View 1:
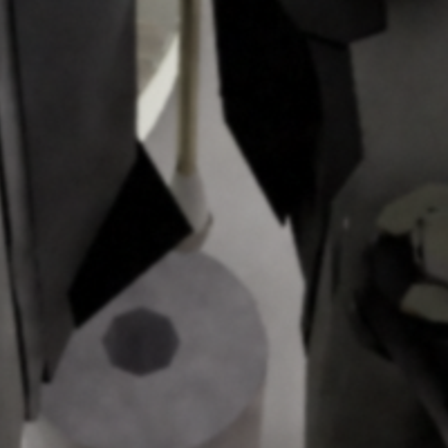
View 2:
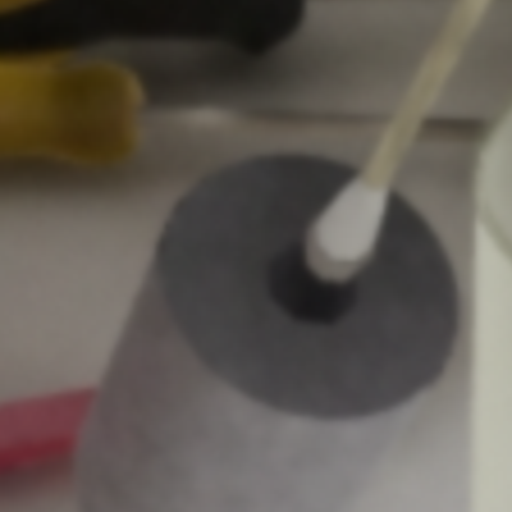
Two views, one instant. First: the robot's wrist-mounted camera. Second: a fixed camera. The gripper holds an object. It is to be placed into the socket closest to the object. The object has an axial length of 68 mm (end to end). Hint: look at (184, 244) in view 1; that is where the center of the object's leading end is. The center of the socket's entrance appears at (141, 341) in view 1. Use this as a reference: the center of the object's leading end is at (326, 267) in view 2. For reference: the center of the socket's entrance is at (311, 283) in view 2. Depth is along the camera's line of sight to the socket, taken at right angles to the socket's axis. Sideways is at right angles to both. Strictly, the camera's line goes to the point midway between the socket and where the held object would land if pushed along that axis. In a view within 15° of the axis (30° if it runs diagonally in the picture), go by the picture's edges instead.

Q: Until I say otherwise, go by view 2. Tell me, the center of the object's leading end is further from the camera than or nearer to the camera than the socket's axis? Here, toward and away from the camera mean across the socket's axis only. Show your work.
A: View 2: leading end at (326, 267), socket at (311, 283)
View 1: leading end at (184, 244), socket at (141, 341)
Let g be the gap along the axis, d the offset away from view 2's camera, and s the offset to the right in view 2
s ≈ 0.5 mm
In view 2 it looks 1.8 mm out along the axis: 0.6 g + 0.8 d = 1.8
In view 1 it looks 10.0 mm out along the axis: 0.52 g - 0.53 d + 0.67 s = 10.0
Solving: g = 11.8 mm, d = -6.6 mm
Final answer: Nearer

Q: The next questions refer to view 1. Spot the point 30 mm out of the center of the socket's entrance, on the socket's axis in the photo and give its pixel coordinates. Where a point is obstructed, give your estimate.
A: (138, 175)

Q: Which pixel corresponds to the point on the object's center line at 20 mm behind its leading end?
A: (187, 123)

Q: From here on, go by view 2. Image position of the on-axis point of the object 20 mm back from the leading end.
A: (403, 127)

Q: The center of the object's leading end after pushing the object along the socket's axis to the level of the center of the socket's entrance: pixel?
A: (287, 340)

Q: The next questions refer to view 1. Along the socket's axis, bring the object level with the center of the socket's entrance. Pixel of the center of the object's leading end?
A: (183, 305)

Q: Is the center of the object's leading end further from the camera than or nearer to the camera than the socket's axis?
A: Further

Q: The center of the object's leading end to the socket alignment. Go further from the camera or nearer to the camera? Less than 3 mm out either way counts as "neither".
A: Nearer
